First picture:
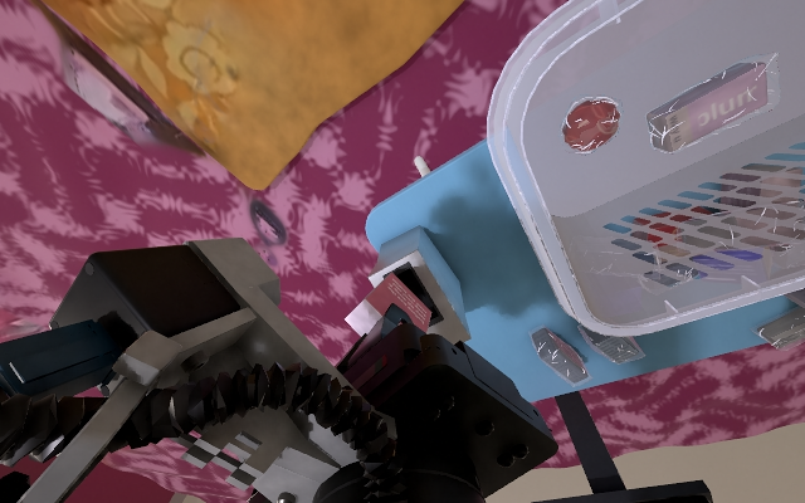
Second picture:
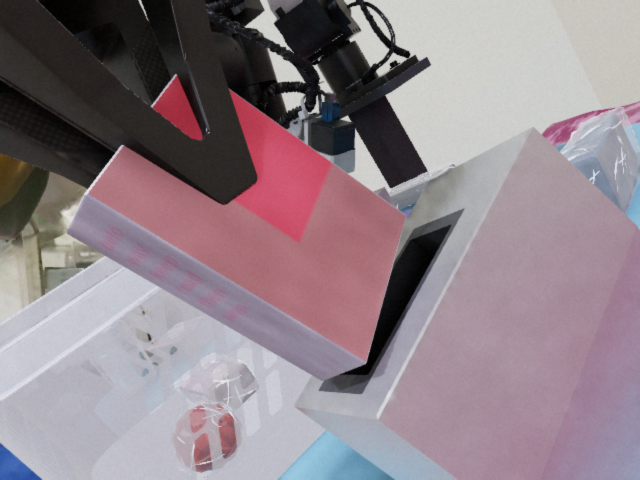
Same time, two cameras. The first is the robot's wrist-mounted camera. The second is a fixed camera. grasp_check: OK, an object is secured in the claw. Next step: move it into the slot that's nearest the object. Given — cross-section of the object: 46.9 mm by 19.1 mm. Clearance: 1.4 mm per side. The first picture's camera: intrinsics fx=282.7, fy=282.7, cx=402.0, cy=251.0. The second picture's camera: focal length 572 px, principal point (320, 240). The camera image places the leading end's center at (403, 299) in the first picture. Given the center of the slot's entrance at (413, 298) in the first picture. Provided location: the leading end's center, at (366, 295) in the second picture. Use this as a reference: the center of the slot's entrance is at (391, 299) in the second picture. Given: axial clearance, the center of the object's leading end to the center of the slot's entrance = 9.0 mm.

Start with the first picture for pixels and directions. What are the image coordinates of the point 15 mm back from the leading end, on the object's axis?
(400, 305)

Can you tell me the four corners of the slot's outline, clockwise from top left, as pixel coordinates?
(387, 280), (409, 268), (439, 315), (417, 326)

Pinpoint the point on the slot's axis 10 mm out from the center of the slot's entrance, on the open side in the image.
(413, 302)

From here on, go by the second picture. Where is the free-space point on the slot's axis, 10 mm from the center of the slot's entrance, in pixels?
(365, 277)

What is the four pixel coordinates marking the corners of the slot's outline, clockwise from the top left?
(410, 239), (452, 224), (368, 375), (331, 374)

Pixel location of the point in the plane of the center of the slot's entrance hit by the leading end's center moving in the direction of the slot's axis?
(391, 315)

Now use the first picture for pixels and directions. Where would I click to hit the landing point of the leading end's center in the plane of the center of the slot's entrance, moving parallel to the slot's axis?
(404, 295)

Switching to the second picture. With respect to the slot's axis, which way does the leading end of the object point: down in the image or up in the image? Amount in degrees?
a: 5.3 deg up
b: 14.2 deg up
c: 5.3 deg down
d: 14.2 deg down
a

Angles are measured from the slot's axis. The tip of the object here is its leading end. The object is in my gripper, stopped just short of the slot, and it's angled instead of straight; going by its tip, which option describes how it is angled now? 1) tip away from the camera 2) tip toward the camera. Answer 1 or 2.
1

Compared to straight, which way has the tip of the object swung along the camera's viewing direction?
Away from the camera

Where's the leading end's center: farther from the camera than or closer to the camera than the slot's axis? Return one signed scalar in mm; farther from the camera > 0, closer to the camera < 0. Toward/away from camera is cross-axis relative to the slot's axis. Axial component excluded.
-7

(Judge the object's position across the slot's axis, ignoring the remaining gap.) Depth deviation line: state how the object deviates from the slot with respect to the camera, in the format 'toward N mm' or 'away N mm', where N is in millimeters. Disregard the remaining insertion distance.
toward 7 mm

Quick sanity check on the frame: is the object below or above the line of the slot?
Below

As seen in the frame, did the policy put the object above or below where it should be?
Below

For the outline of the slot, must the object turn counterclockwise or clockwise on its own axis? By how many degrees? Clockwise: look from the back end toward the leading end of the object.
clockwise, 15.4 deg

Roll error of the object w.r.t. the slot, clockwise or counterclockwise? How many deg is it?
counterclockwise, 15.4 deg

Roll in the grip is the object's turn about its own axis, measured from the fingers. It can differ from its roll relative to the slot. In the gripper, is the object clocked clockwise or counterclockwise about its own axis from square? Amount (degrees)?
counterclockwise, 0.3 deg

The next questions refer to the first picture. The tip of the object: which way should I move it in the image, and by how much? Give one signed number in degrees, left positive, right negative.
6.2°
